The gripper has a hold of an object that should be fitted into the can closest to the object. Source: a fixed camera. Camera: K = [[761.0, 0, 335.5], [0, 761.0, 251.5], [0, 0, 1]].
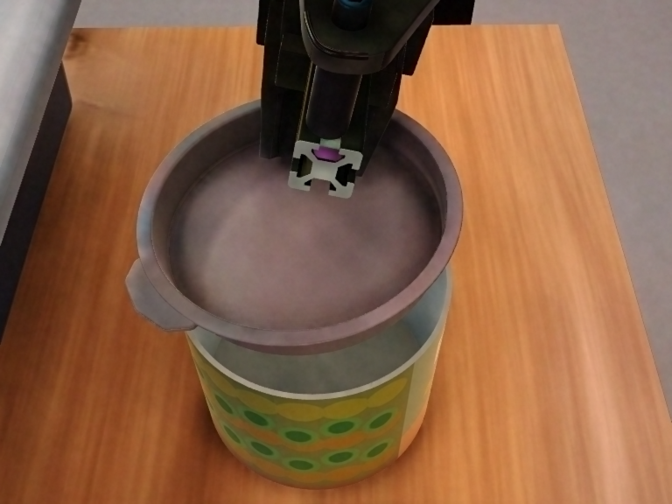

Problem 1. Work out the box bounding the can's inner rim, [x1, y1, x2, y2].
[180, 174, 446, 394]

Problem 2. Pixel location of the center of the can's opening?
(313, 273)

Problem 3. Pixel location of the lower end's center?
(304, 233)

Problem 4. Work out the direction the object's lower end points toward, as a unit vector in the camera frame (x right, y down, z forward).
[0.08, 0.59, 0.80]

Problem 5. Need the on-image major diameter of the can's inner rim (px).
266 px

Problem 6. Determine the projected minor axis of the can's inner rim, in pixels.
220 px

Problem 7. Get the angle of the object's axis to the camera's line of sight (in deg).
38°

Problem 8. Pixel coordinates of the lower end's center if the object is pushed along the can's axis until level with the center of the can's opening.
(306, 270)

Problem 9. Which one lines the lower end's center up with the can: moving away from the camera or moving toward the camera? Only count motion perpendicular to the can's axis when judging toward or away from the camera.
Toward

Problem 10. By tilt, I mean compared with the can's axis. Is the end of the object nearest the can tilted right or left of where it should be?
right

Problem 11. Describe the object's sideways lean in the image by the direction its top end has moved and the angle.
Left, 4°

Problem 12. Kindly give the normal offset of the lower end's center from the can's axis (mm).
1.9 mm
